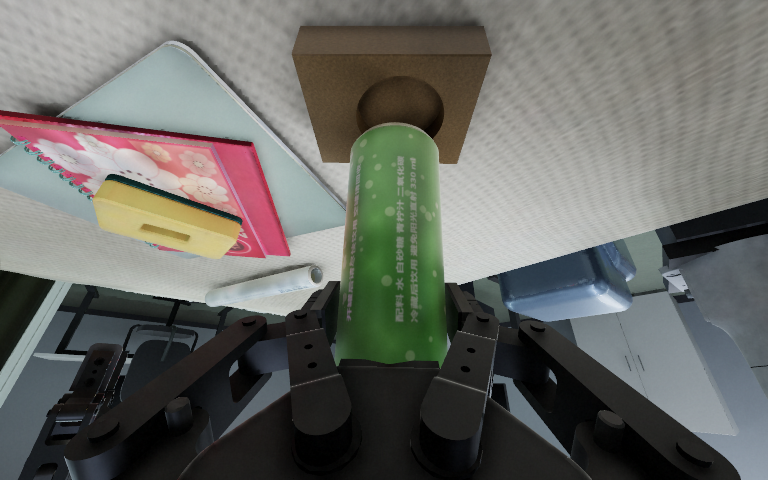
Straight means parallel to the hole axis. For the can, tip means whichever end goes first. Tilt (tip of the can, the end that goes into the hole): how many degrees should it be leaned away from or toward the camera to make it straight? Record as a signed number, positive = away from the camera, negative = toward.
9°
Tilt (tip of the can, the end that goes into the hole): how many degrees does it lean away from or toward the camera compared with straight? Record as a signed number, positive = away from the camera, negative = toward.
-9°
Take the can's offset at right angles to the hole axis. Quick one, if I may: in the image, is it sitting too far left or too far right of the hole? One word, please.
left
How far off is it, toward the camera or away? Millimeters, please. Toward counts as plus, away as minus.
-7.7 mm
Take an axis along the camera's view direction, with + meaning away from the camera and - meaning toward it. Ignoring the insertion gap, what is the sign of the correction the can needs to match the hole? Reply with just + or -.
-
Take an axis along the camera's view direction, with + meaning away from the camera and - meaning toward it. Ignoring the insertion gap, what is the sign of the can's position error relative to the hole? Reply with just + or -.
+
